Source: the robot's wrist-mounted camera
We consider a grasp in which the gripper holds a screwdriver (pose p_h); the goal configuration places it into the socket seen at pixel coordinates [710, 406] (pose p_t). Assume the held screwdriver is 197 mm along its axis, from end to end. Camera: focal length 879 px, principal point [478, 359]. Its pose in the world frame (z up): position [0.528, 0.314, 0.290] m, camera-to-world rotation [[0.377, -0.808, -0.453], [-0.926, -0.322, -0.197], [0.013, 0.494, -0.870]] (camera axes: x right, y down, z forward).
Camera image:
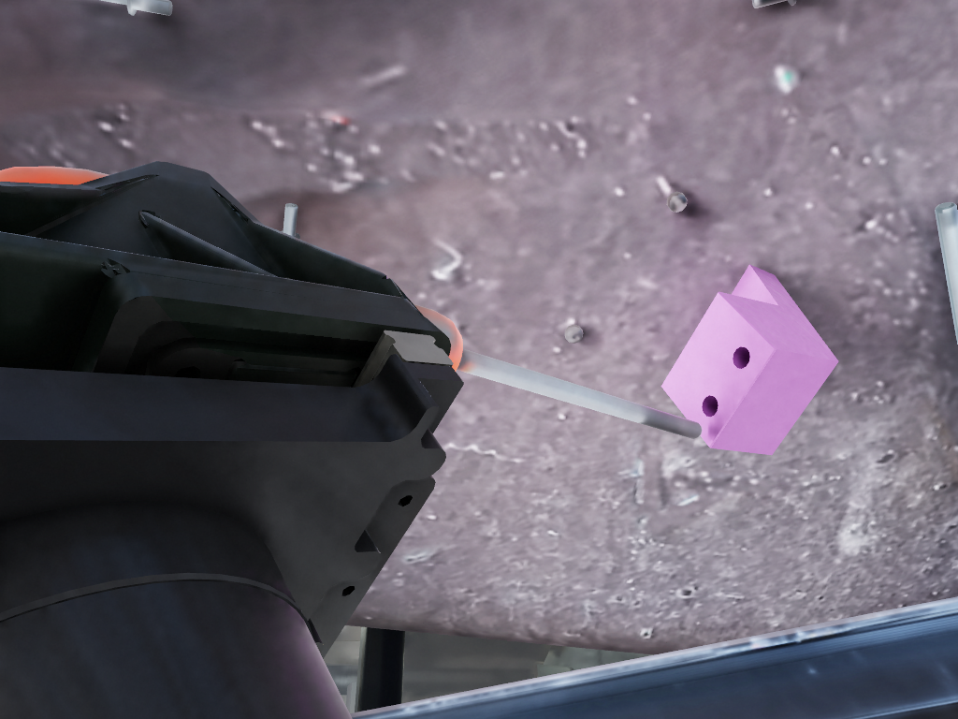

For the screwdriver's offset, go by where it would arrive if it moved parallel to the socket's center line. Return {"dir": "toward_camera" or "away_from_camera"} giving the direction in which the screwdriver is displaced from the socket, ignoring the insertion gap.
{"dir": "toward_camera"}
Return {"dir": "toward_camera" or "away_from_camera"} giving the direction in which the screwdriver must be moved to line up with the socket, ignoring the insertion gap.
{"dir": "away_from_camera"}
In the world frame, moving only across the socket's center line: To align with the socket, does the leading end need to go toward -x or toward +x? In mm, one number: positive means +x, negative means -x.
6
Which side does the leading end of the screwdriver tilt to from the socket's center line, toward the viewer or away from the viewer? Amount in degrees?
1 degree away
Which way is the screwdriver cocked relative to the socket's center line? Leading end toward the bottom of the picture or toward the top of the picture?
Down
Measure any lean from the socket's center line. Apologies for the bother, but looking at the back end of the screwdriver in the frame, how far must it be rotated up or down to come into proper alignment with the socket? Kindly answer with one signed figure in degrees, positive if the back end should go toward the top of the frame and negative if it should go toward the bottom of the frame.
-8°
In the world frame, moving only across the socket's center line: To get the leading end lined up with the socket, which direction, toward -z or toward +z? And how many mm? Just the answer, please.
6 mm -z
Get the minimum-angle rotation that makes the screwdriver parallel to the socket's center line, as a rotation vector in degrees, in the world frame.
[4, -2, 6]
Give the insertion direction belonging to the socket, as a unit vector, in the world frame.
[0.00, -0.94, -0.34]
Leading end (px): [697, 431]
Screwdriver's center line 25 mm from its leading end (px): [635, 412]
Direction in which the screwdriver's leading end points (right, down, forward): [0.83, 0.26, 0.48]
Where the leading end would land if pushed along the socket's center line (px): [710, 433]
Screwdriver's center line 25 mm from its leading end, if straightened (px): [633, 423]
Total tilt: 8 degrees
